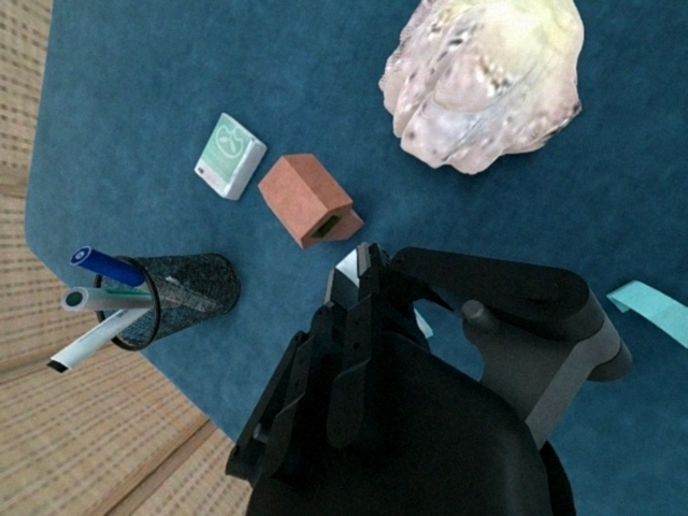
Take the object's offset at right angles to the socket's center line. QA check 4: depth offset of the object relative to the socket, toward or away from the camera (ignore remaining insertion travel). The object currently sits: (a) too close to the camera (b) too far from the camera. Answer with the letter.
b

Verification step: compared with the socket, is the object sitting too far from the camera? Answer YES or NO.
YES

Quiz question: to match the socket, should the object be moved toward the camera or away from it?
Toward it
